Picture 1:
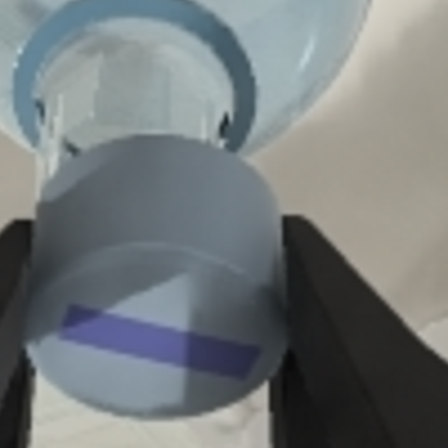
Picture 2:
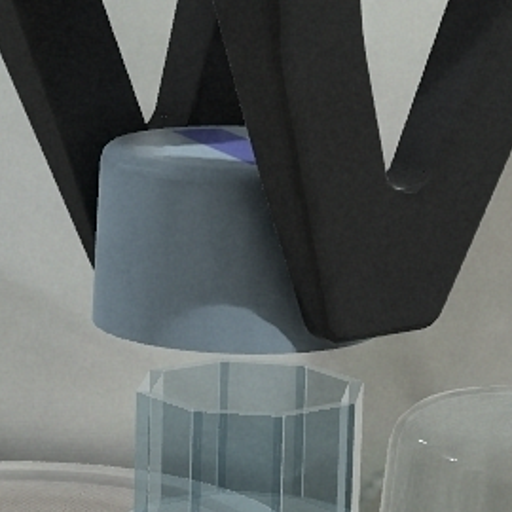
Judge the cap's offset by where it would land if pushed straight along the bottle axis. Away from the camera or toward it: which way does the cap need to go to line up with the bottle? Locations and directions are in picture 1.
toward

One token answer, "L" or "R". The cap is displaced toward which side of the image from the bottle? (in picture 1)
R

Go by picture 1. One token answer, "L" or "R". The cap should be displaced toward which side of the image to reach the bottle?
L
